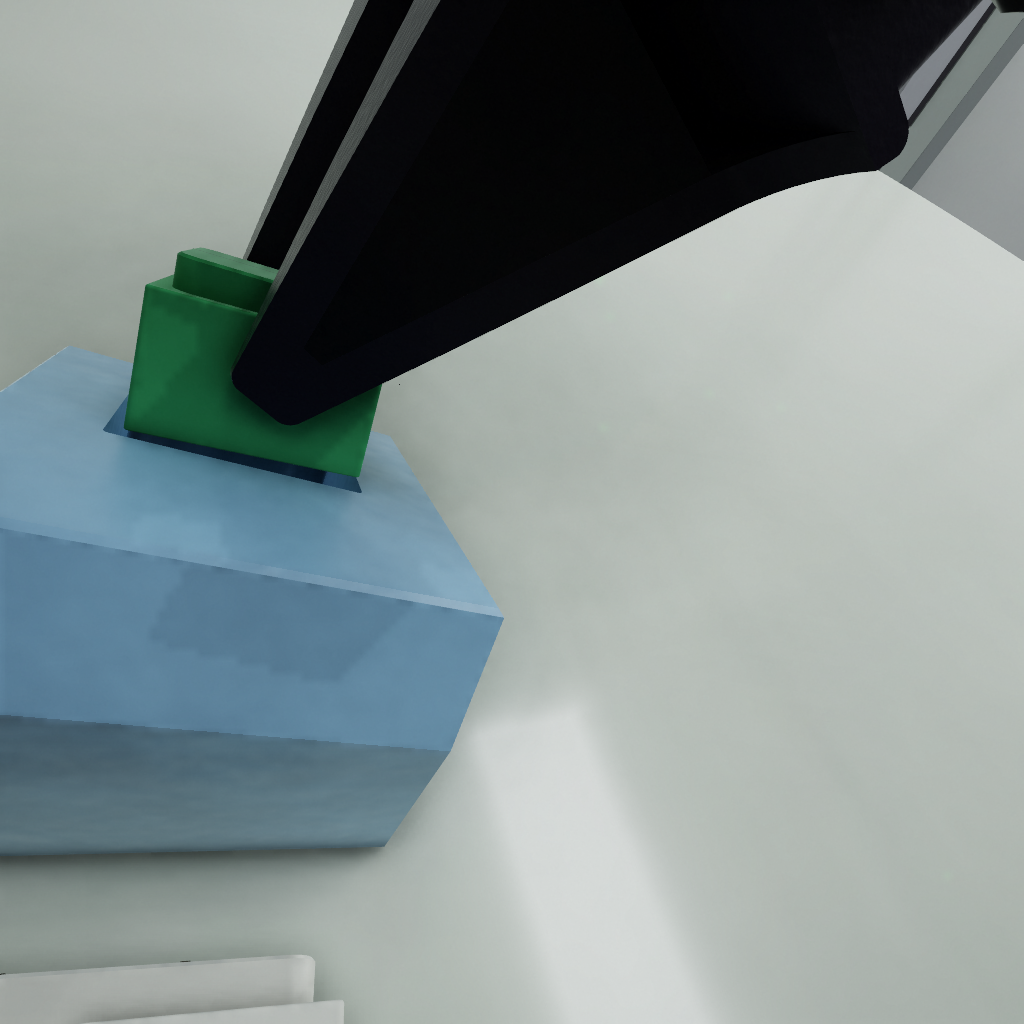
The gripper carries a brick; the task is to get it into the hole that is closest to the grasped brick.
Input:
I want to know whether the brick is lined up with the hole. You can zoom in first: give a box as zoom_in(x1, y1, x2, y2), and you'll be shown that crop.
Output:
zoom_in(0, 50, 600, 650)
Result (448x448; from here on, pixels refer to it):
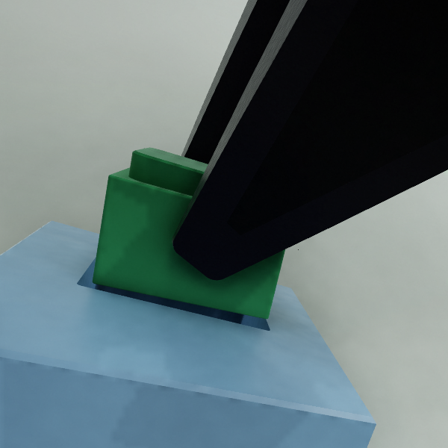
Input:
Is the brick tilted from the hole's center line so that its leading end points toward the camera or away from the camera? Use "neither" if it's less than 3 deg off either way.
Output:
neither
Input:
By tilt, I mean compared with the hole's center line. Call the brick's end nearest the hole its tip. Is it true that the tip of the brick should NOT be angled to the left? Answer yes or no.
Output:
no
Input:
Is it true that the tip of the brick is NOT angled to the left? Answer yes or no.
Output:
yes
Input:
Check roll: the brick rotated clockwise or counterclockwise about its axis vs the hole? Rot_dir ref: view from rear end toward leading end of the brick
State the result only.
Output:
Clockwise
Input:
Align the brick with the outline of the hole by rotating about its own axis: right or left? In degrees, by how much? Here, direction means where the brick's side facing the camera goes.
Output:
3 deg right
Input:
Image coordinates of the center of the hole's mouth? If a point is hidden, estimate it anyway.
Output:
(182, 284)
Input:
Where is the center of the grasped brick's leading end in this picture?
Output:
(190, 281)
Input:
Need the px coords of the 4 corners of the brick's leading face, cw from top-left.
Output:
(122, 247), (258, 279), (268, 320), (91, 283)
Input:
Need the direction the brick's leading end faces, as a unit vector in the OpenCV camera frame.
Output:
[-0.30, 0.91, 0.28]
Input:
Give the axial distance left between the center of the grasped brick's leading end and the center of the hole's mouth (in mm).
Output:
2
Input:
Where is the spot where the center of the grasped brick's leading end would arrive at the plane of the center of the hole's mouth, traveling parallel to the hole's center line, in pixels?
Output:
(188, 288)
